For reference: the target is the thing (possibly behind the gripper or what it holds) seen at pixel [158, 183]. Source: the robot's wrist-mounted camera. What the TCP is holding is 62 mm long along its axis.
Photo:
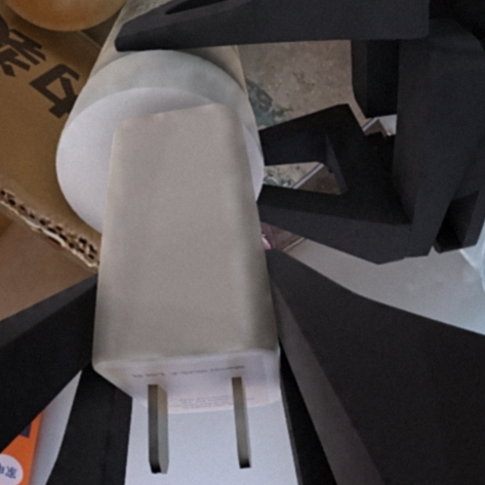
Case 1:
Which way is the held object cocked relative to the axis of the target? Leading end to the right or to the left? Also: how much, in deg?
left, 3°
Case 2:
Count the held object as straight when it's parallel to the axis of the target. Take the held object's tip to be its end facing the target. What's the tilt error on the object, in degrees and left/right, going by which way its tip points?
3° left
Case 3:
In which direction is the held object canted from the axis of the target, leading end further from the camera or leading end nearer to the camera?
nearer
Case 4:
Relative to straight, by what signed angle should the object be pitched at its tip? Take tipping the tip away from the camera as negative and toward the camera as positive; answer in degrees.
-9°
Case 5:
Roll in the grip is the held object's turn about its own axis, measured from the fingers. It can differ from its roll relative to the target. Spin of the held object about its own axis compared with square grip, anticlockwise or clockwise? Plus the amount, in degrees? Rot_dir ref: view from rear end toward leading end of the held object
anticlockwise, 1°
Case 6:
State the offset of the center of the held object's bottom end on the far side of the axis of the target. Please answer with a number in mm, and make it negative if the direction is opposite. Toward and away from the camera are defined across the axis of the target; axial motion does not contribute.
-6.6
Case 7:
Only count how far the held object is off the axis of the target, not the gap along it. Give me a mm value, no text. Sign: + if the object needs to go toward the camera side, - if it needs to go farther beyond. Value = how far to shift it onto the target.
-6.6
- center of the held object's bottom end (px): (190, 174)
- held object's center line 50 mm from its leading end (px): (202, 402)
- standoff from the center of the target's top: 3.8 mm
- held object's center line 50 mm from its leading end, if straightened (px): (187, 388)
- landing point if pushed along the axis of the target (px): (190, 163)
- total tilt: 10°
